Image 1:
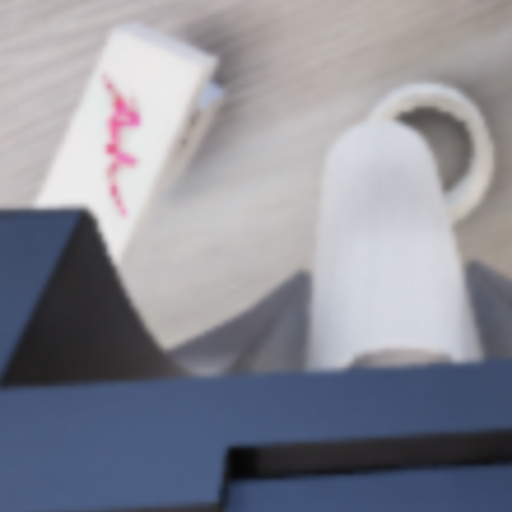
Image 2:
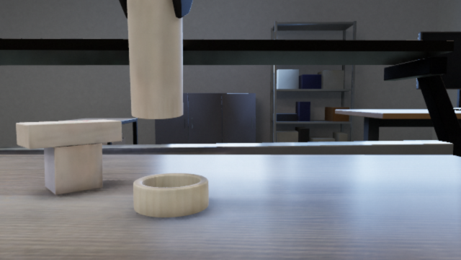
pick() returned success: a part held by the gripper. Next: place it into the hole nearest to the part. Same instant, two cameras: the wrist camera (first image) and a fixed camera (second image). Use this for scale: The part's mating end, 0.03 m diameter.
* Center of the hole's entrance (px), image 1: (425, 159)
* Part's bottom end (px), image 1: (380, 175)
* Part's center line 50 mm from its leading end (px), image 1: (387, 283)
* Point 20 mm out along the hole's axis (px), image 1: (426, 179)
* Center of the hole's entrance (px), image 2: (171, 179)
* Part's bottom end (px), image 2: (157, 114)
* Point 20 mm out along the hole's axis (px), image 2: (171, 145)
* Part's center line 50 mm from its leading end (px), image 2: (155, 26)
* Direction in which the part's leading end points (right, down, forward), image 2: [-0.02, 0.97, 0.22]
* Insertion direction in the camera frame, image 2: [0.00, 1.00, 0.08]
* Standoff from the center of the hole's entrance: 37.2 mm
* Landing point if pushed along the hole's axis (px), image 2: (158, 176)
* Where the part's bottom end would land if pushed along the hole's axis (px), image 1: (385, 139)

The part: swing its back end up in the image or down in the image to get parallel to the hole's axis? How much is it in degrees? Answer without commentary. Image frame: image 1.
Up, 7 deg

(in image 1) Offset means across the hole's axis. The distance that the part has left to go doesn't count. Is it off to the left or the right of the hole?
left

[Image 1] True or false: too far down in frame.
False

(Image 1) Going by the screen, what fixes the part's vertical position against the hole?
Bring it lower

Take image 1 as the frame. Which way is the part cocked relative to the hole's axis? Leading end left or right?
Left

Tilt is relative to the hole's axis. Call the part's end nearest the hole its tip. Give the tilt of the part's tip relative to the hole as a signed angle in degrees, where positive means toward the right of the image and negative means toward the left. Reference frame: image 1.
-4°

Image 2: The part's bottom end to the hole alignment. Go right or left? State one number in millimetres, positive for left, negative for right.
-7.3

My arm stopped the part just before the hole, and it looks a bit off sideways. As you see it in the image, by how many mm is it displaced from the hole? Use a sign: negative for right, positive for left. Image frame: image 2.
+7.3 mm
